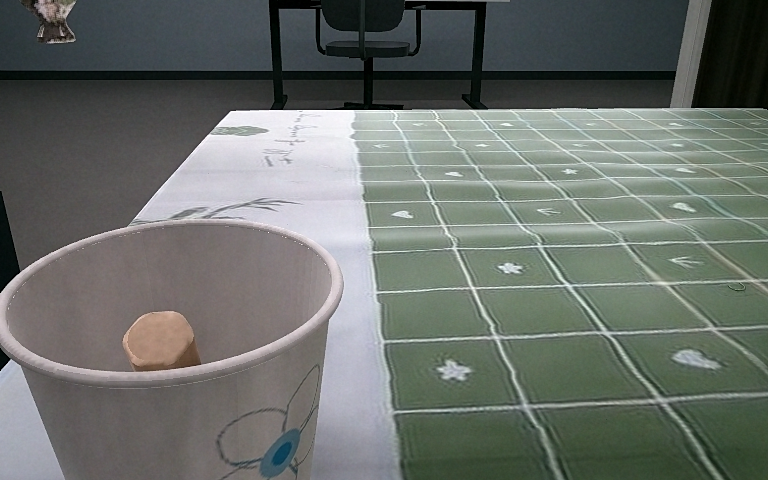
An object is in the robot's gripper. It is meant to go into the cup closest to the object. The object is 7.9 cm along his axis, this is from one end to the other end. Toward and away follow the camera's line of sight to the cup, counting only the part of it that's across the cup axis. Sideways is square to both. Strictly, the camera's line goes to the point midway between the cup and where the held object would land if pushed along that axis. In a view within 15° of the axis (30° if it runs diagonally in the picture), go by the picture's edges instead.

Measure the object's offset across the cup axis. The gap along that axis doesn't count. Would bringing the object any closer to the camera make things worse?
No
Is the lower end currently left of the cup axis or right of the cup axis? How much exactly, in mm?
left, 18.4 mm
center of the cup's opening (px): (182, 276)
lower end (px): (57, 41)
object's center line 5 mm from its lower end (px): (52, 18)
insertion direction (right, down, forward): [-0.01, 0.93, 0.38]
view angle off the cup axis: 66°
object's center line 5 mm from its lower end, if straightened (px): (53, 18)
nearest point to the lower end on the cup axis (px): (154, 52)
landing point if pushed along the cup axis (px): (92, 236)
